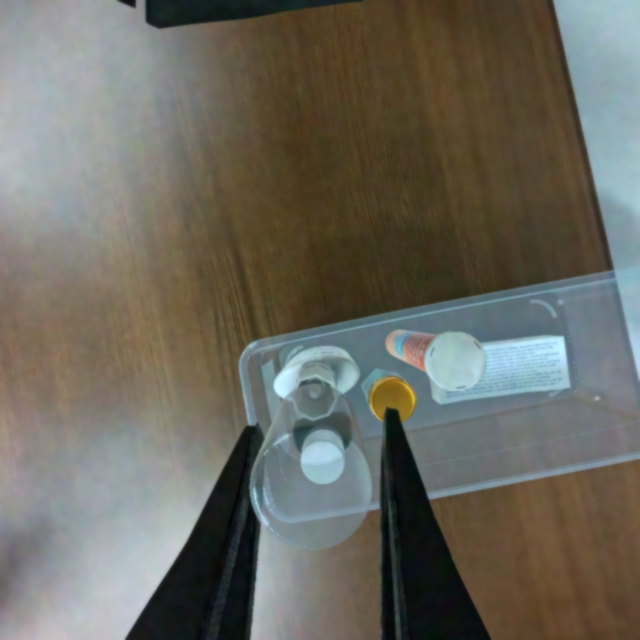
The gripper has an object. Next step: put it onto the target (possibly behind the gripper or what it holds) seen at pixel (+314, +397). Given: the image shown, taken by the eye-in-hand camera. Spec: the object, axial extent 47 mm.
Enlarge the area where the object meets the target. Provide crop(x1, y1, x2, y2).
crop(210, 300, 440, 530)
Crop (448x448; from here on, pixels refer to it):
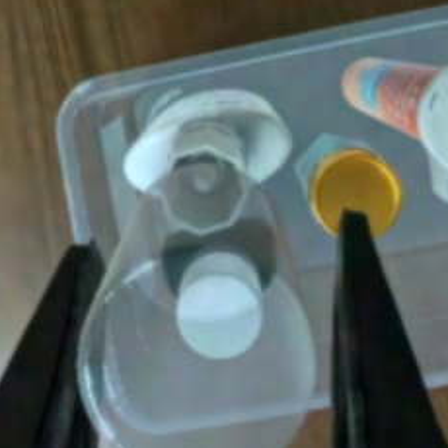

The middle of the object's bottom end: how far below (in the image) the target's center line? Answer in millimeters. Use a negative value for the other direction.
-2.6

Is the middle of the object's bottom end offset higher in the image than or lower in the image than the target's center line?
Higher

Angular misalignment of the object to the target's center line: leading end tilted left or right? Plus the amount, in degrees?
Left, 0.2 deg

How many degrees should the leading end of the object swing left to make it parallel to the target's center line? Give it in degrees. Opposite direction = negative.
-0.2

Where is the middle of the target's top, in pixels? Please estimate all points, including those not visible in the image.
(202, 189)

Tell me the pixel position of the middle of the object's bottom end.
(206, 241)

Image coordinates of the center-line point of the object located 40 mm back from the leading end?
(198, 343)

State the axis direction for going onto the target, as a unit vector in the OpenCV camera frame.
[0.02, 0.00, 1.00]

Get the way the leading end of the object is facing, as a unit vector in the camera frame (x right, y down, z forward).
[0.01, 0.00, 1.00]

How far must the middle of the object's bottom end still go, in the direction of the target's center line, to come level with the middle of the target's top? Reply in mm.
Hard to tell from nearly end-on: about 36 to 55 mm. A side view would settle it.

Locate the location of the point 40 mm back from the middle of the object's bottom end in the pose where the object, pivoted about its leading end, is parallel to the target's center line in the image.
(197, 343)

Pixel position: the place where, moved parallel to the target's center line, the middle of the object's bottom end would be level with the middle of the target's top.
(211, 180)

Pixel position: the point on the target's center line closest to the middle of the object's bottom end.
(193, 254)
